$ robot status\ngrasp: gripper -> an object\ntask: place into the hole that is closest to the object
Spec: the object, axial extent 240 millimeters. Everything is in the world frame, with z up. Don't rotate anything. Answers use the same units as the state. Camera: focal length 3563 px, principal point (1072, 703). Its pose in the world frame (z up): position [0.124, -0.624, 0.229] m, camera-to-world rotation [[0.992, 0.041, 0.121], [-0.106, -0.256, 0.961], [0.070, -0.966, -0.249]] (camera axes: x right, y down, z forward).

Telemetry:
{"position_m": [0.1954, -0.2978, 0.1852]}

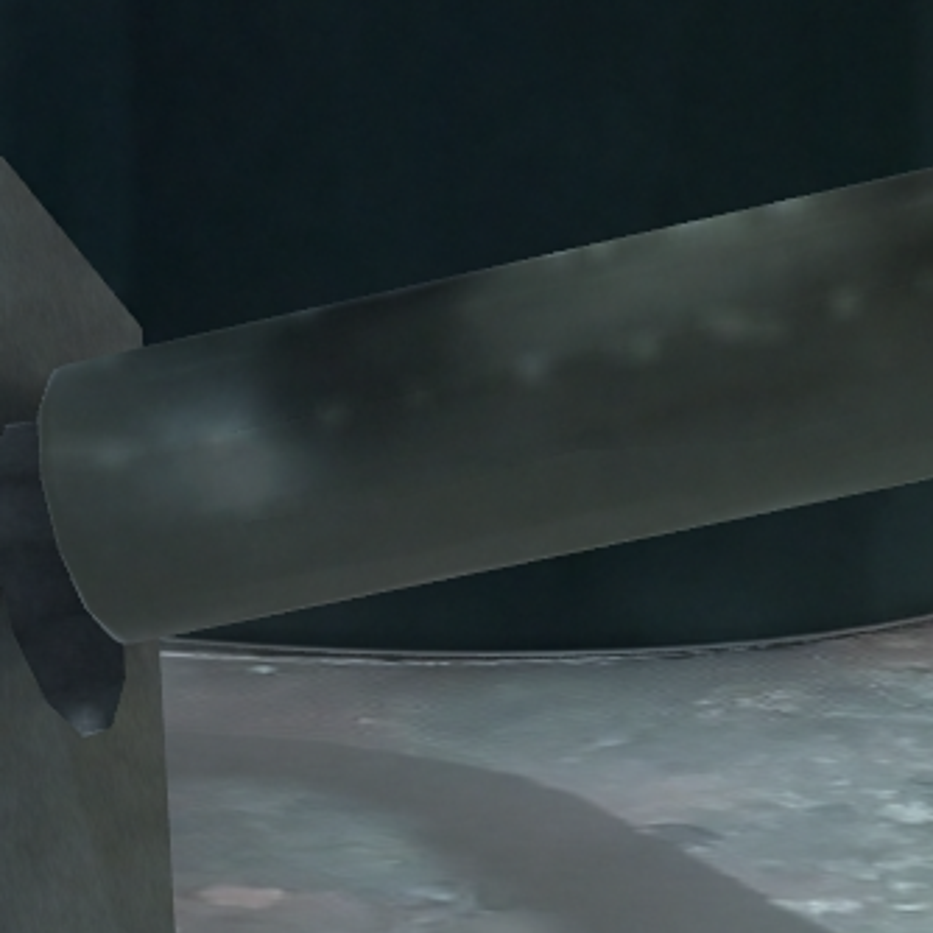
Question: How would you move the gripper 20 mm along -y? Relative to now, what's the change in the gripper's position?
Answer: [0.0000, -0.0200, 0.0000]

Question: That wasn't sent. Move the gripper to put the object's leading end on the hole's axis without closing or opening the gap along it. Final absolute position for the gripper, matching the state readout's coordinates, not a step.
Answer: [0.1965, -0.3013, 0.1799]
